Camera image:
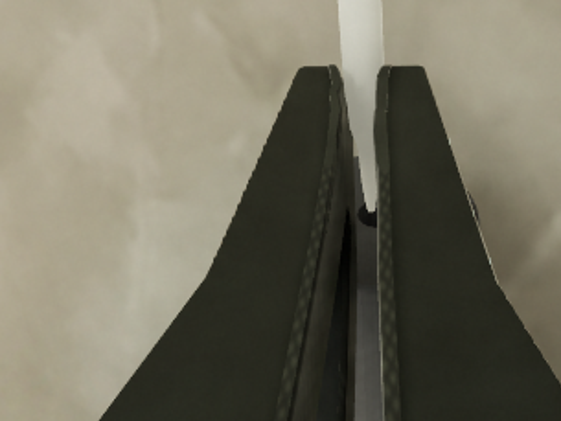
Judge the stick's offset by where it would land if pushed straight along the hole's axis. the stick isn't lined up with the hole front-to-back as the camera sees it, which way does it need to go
back, away from the camera

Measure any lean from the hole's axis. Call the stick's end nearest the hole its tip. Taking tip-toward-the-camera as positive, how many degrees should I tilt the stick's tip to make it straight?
7 degrees

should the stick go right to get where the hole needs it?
yes
